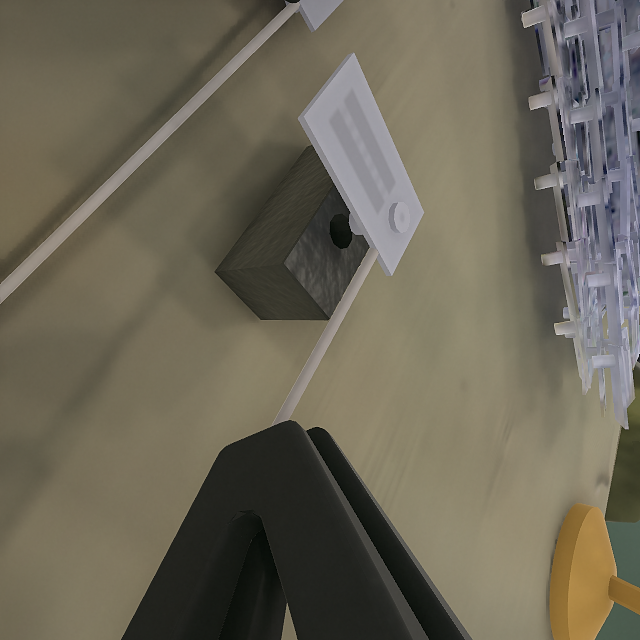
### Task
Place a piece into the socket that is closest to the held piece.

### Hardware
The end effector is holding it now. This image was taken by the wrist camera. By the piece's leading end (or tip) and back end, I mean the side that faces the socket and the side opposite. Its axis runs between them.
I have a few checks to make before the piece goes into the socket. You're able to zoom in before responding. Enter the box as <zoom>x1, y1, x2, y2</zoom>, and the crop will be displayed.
<zoom>270, 170, 410, 310</zoom>
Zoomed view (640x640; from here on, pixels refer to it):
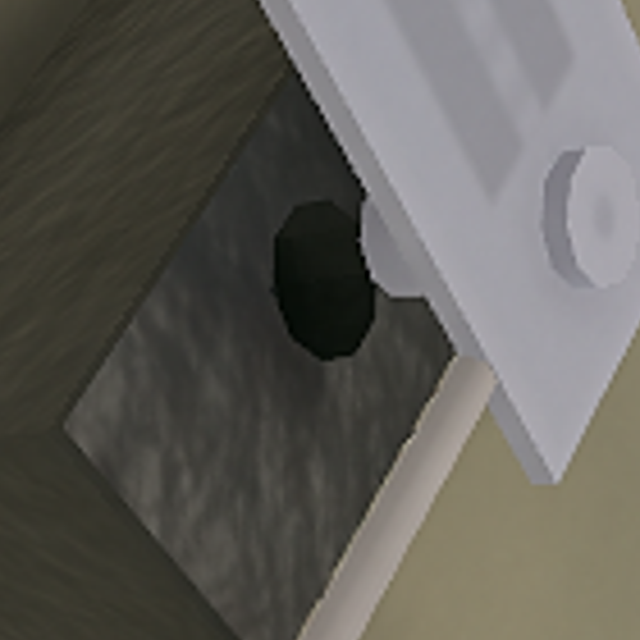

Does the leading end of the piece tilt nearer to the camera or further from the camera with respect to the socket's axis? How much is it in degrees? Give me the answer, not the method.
3° nearer

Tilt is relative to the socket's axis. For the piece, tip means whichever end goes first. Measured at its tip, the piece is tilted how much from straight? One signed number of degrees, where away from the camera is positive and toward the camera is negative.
-3°

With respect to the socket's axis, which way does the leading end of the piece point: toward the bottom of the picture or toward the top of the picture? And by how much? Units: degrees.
4° up

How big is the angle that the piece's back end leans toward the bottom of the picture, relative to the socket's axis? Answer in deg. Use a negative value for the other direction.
4

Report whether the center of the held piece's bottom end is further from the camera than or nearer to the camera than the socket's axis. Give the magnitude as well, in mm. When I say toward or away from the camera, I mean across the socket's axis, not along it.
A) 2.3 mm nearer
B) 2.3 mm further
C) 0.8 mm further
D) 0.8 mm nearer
B

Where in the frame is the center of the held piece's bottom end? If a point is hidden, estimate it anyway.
(396, 234)

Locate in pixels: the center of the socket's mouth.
(326, 280)

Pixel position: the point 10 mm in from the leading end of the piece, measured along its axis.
(569, 219)

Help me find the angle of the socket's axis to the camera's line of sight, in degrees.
49

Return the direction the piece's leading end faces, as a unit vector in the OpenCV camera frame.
[-0.76, -0.06, 0.64]

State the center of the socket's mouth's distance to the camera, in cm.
11.1 cm

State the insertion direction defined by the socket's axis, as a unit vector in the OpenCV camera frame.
[-0.72, -0.01, 0.70]

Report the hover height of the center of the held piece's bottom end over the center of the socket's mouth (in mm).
3.1

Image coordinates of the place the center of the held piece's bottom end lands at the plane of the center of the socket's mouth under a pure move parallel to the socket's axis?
(349, 243)
